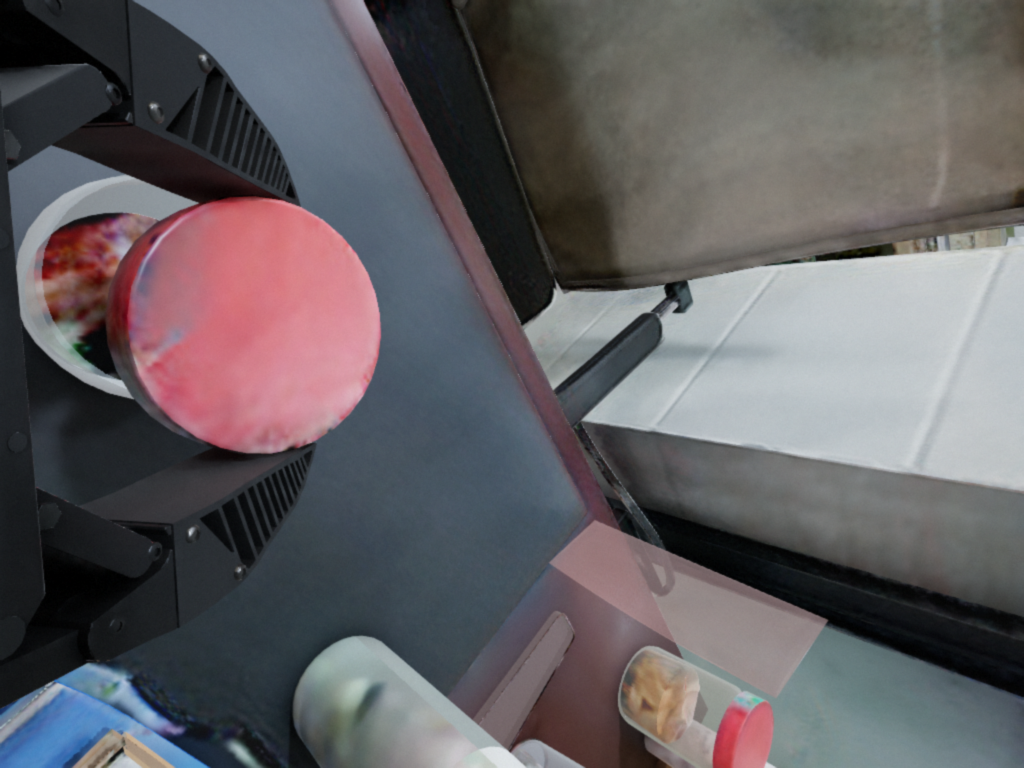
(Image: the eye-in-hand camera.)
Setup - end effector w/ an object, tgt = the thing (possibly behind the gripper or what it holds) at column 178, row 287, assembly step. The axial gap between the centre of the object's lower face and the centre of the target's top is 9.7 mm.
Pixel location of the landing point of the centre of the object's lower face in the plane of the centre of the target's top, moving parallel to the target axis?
x=240, y=327

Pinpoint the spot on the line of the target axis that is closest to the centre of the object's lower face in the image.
x=186, y=285

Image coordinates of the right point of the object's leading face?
x=355, y=327

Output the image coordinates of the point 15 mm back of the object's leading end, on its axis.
x=274, y=328

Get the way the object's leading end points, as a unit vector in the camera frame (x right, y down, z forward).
[-0.76, -0.07, 0.65]

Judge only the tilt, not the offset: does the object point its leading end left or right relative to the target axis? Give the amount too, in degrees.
Left, 8°

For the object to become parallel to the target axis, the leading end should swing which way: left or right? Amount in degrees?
Right, 8°

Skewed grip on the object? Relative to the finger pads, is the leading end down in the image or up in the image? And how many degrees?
0°

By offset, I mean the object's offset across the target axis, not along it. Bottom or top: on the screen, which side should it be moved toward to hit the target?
top

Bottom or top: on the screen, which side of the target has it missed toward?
bottom

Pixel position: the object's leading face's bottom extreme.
x=256, y=446

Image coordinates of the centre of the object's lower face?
x=250, y=327
